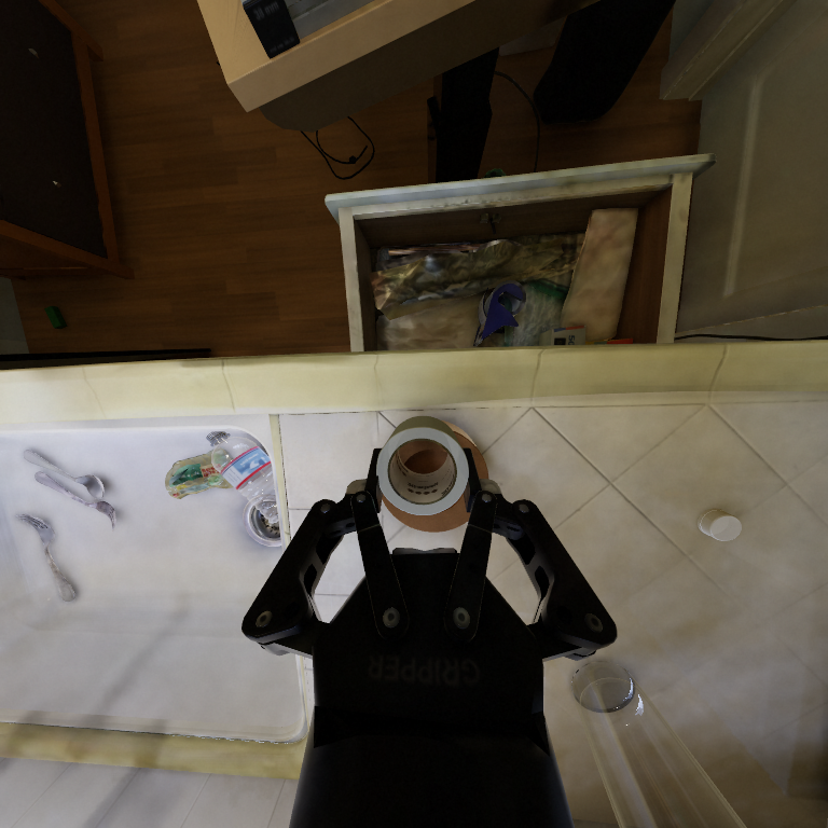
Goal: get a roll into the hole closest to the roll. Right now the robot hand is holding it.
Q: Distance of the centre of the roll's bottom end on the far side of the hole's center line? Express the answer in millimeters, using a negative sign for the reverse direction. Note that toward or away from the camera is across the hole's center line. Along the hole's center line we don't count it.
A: -31

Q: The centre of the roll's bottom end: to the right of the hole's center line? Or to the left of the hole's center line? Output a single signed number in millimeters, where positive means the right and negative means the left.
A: -8

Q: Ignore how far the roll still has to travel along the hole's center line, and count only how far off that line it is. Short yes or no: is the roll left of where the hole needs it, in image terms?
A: Yes

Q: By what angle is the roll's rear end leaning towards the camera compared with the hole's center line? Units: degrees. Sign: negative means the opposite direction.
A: +1

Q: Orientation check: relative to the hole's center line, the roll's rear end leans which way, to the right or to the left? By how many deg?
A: right, 1 degree

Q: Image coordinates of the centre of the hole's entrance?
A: (432, 481)

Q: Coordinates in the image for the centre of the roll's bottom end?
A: (423, 450)

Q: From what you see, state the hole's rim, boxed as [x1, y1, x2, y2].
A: [399, 449, 465, 512]

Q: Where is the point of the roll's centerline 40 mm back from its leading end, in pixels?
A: (422, 468)

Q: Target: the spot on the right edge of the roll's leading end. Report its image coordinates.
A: (458, 451)

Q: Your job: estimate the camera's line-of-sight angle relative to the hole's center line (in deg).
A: 24 degrees

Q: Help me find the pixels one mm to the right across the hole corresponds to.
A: 1.1

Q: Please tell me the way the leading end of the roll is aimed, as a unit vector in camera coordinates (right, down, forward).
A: [0.05, -0.13, 0.99]

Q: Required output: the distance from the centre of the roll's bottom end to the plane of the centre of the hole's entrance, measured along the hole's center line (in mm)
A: 12 mm

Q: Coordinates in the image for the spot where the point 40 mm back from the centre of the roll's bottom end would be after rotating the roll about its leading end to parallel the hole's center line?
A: (421, 468)

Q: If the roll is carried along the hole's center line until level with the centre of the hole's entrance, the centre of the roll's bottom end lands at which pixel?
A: (423, 446)

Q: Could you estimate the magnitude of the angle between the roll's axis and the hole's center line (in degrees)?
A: 1 degree
